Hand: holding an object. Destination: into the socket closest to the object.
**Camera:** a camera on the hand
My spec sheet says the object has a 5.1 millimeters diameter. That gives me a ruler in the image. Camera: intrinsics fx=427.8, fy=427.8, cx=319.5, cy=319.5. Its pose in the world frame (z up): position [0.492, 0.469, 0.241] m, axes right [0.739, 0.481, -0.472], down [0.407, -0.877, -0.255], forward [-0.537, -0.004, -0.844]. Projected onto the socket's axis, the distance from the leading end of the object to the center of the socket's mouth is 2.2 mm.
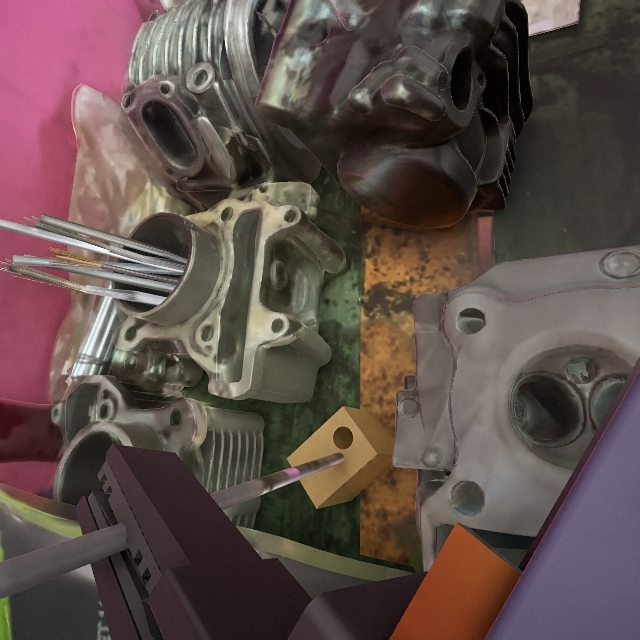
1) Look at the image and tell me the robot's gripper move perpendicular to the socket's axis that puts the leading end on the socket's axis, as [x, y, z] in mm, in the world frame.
[-4.4, 8.2, 0.0]
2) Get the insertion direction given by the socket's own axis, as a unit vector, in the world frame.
[0.00, 0.00, -1.00]
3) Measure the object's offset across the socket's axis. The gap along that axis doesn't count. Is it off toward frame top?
No
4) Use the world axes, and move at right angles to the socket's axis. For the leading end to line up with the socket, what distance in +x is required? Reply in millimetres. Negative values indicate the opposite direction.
-4.4
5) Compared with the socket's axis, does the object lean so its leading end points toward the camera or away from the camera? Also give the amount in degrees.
away, 8.3°
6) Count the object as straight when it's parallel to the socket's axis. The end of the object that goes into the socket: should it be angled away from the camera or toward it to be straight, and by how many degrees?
Toward the camera, 8.3°
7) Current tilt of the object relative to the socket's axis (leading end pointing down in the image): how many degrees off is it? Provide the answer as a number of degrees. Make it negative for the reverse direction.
-4.9
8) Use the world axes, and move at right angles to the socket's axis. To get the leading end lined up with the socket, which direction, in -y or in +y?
+y
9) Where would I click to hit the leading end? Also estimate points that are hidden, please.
(340, 457)
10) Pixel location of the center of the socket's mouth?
(343, 437)
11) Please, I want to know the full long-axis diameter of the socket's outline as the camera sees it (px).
23 px
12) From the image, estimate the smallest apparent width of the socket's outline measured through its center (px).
20 px
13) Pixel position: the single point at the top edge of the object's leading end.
(339, 452)
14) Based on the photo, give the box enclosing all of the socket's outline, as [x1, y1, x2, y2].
[333, 426, 353, 449]
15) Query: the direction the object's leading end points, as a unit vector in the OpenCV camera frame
[0.34, 0.19, 0.92]
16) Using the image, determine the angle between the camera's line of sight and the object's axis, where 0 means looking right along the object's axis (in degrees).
18.3°
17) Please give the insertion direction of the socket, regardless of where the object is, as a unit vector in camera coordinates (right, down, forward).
[0.47, 0.26, 0.84]
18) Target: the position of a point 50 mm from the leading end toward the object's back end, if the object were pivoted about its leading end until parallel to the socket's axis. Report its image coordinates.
(284, 459)
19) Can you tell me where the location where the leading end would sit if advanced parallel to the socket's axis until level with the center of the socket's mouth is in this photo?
(341, 457)
